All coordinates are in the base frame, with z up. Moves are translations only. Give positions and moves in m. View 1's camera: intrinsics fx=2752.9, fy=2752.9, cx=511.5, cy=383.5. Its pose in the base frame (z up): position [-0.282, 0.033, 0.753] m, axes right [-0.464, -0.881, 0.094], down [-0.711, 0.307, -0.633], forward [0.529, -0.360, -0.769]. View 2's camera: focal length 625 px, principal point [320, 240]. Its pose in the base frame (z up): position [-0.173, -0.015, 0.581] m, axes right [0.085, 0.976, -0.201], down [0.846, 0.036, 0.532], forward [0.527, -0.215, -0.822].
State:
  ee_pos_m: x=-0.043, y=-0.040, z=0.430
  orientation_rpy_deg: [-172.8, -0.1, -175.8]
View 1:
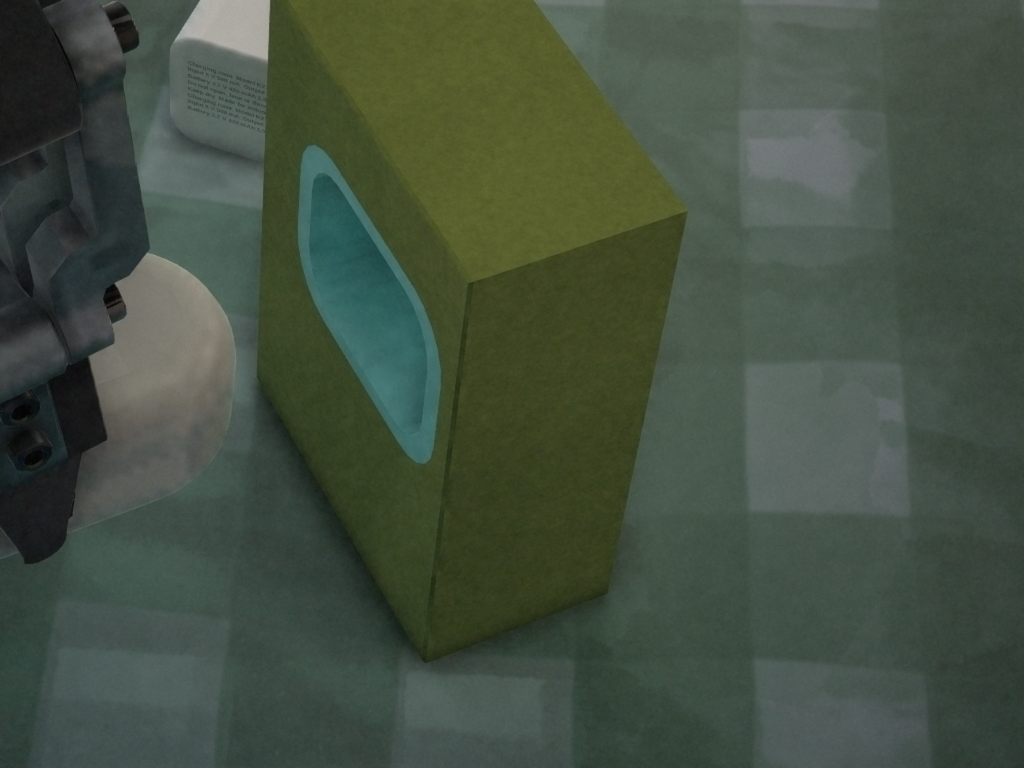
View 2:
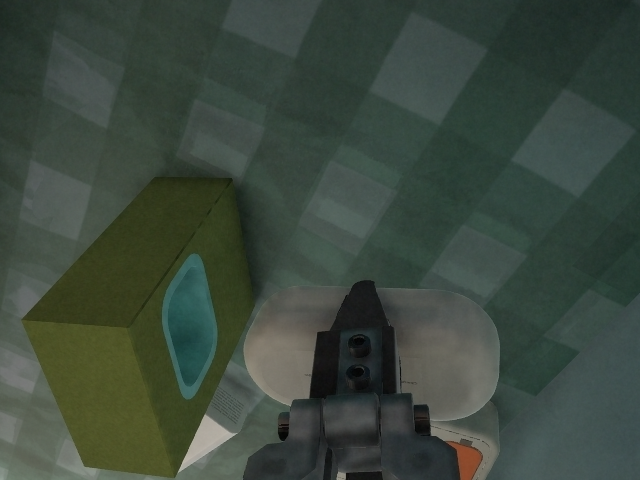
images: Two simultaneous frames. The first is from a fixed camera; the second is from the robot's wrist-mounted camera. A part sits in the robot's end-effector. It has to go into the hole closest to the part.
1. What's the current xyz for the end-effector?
x=-0.043, y=-0.040, z=0.430

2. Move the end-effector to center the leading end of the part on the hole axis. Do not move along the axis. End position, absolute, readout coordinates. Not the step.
x=-0.027, y=-0.040, z=0.406
